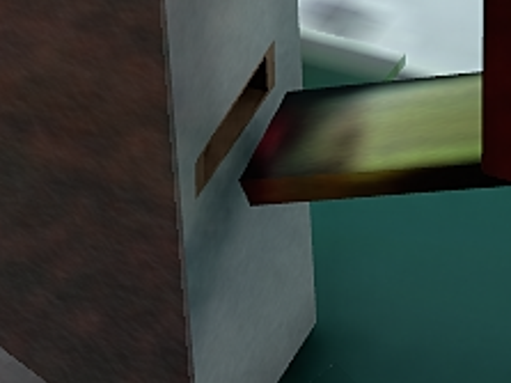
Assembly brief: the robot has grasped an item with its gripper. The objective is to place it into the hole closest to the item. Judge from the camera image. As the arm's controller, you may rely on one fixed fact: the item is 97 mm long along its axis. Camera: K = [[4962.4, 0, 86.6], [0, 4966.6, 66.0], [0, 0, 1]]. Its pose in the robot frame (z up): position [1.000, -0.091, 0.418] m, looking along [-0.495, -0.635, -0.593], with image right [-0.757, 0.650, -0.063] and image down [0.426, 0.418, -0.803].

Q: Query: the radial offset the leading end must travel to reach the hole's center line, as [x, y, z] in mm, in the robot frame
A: [0.2, 0.1, 3.9]
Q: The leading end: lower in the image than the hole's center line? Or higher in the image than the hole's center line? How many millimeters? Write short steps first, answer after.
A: Leading end at (264, 148), hole at (235, 118)
Gap along the axis ≈ 3.7 mm
Pushed straight in, it lands at (237, 142)
Its miss has a component of 22.6 px down in the image
Scale that way ≈ 8.12 px/mm
Offset = 22.6 / 8.12 = 2.8 mm
=> lower, 2.8 mm
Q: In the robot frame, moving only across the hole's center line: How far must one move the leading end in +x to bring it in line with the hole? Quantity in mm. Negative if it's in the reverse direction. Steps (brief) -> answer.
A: Move down in the image ≈ -2.8 mm, along [0.59, 0.26, -0.76]
Move away from the camera ≈ -2.7 mm, along [-0.70, -0.31, -0.65]
x: -2.8 × 0.59 + -2.7 × -0.7 = 0.2 mm
=> +0.2
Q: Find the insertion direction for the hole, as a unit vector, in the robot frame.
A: [0.41, -0.91, 0.00]
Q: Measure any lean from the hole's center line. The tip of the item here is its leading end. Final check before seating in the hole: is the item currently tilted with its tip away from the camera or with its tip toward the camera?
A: It is tilted with its tip 14° away from the camera.
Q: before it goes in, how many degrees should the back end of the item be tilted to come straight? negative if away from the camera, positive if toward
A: -14°
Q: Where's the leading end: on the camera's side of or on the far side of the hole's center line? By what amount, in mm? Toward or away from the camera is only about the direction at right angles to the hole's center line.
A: far side, 2.7 mm
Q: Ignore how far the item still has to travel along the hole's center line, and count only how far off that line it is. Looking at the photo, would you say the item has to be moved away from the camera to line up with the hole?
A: No
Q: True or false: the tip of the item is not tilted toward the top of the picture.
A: True
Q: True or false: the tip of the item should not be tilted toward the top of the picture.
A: False
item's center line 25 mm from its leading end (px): (438, 131)
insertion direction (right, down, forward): [-0.90, -0.21, 0.38]
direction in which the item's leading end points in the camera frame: [-0.82, 0.09, 0.57]
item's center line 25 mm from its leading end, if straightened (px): (453, 192)
